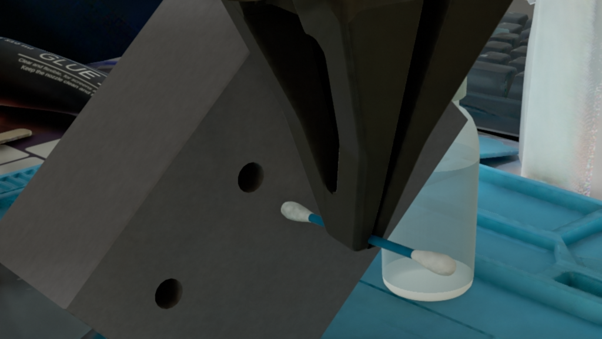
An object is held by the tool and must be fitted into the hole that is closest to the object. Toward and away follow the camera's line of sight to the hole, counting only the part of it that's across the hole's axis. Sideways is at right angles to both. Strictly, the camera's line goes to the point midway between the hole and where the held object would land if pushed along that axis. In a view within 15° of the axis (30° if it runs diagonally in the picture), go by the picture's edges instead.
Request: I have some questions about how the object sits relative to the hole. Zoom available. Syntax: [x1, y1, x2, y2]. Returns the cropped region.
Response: [130, 110, 340, 320]
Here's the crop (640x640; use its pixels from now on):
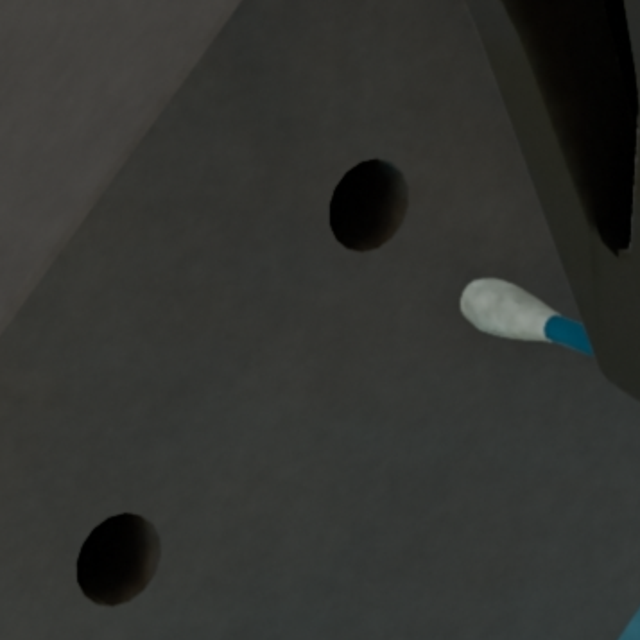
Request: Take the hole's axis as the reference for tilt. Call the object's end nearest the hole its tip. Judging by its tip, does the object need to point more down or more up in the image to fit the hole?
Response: up
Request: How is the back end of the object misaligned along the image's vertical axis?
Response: Tilted up
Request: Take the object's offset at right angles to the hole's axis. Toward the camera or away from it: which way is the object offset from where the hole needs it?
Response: Toward
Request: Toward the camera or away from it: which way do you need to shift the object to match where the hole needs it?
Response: Away
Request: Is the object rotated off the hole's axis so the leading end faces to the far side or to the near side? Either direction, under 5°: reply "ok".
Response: Far side
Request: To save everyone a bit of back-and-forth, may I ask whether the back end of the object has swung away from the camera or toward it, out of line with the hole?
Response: Toward
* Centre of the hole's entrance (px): (369,205)
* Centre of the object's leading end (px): (472,298)
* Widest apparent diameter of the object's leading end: 45 px
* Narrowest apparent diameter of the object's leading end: 38 px
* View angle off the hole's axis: 39°
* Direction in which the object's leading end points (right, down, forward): [-0.50, -0.15, 0.85]
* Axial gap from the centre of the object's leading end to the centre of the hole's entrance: 27 mm
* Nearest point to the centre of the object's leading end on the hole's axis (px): (539,285)
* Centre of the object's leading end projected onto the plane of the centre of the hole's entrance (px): (303,217)
